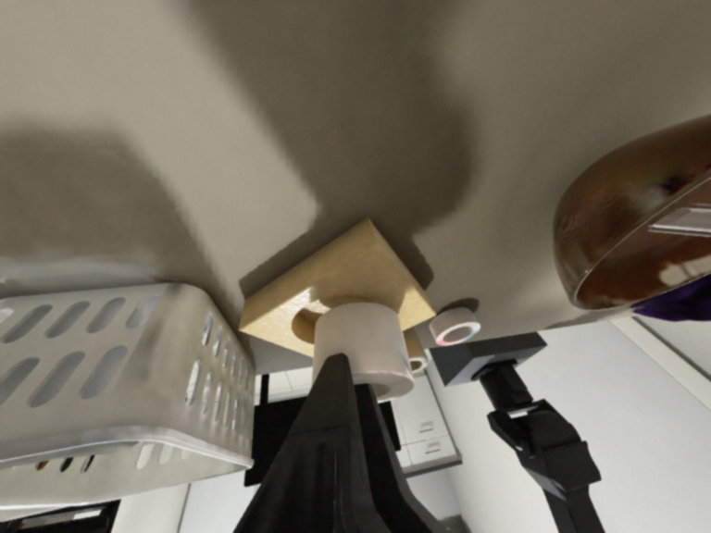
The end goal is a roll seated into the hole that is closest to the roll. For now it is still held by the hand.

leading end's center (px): (357, 327)
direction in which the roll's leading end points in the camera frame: [-0.07, -0.71, 0.70]
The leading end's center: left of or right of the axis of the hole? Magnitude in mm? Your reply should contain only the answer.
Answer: right, 13.0 mm
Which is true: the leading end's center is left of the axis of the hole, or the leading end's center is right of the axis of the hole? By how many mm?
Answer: right, 13.0 mm
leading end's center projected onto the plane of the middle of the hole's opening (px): (357, 323)
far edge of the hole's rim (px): (343, 343)
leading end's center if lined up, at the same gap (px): (339, 327)
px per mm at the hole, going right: 1.4
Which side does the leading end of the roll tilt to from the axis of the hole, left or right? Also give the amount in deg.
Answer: right, 6.3°
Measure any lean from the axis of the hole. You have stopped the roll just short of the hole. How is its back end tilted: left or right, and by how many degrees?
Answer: Left, 6.3°
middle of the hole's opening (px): (338, 323)
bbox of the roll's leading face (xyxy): [315, 302, 399, 346]
